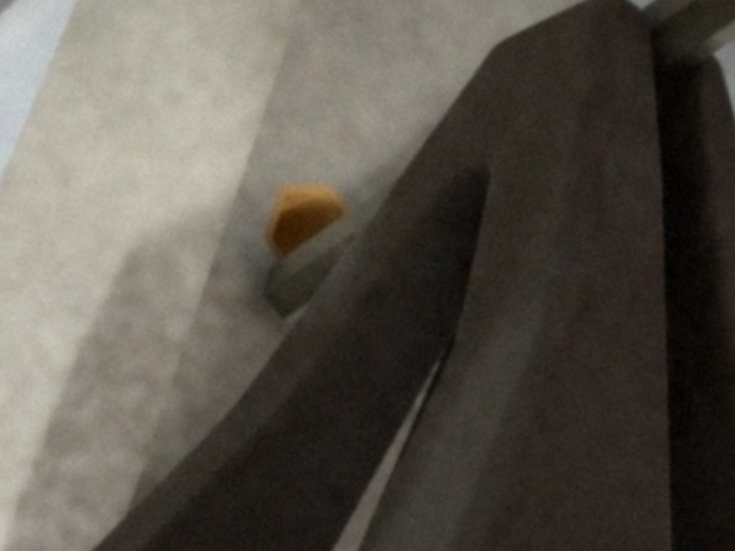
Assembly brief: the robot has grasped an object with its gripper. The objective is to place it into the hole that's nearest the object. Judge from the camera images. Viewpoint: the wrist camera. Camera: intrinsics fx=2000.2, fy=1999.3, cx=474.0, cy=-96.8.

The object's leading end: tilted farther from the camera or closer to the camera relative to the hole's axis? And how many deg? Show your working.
If it were straight, the object would be seen about 37° from end-on
It's seen about 44° from end-on
Its rear end leans 44 - 37 = 7° farther from the camera, so its leading end points closer to the camera
So: 7° closer

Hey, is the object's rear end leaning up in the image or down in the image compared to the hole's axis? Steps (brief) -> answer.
Leading end at (288, 293)
30 mm back along its center line: (523, 140)
If it were straight, that would be at (523, 209)
The difference has a component of 65.0 px up in the image
At about 13.59 px/mm, that's 65.0 / 13.59 = 4.8 mm
Its rear end leans asin(4.8 / 30) = 9° that way, so its leading end points down in the image
So: up

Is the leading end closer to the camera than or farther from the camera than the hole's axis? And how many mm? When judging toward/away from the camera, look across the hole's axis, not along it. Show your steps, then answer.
Leading end at (288, 293), hole at (316, 238)
Gap along the axis ≈ 0.6 mm
Pushed straight in, it lands at (283, 294)
Its miss has a component of 49.3 px closer to the camera
Scale that way ≈ 9.39 px/mm
Offset = 49.3 / 9.39 = 5.3 mm
So: 5.3 mm closer
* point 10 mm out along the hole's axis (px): (387, 211)
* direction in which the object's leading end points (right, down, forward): [-0.64, 0.50, 0.58]
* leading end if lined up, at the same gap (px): (320, 236)
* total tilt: 11°
